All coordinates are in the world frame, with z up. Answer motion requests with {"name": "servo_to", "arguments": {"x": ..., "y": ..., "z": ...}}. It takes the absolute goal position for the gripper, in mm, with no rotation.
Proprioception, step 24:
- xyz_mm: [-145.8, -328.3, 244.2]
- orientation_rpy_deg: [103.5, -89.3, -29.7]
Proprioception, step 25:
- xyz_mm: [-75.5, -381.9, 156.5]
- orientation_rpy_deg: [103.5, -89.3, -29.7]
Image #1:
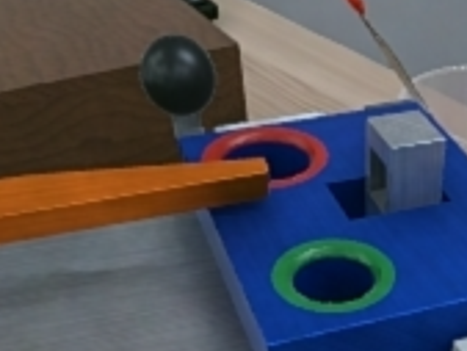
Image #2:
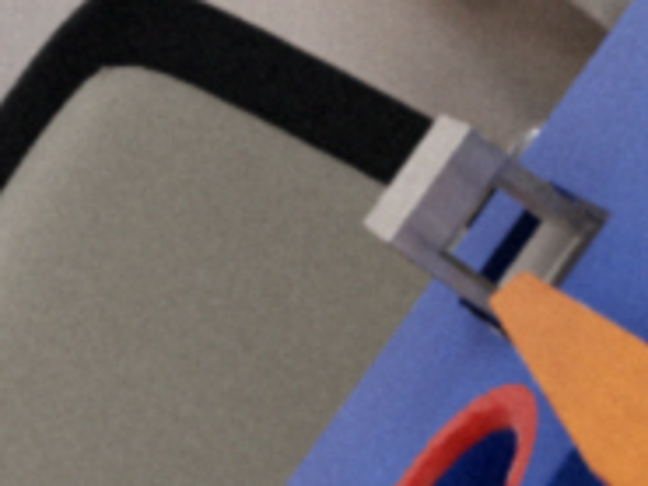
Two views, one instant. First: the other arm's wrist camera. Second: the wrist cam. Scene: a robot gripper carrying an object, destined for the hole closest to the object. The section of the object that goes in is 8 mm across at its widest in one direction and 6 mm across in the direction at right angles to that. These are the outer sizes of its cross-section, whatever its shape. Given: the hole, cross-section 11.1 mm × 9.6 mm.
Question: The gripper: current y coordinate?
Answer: -381.9
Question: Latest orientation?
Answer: [103.5, -89.3, -29.7]
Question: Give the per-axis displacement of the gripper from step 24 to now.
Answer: [70.3, -53.6, -87.7]
